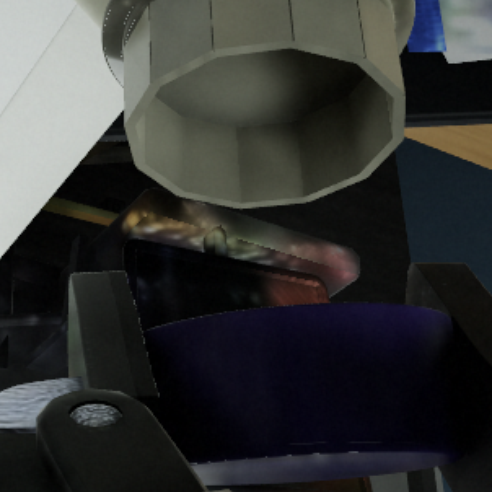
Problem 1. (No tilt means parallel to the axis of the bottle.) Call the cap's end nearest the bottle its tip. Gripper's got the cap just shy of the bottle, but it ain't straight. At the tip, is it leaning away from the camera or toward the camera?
Toward
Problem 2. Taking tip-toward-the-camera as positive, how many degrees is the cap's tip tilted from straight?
16 degrees
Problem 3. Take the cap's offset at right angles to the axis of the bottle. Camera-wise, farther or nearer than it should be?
Farther
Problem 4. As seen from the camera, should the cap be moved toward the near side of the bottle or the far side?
near
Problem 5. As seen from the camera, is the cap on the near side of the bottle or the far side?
far
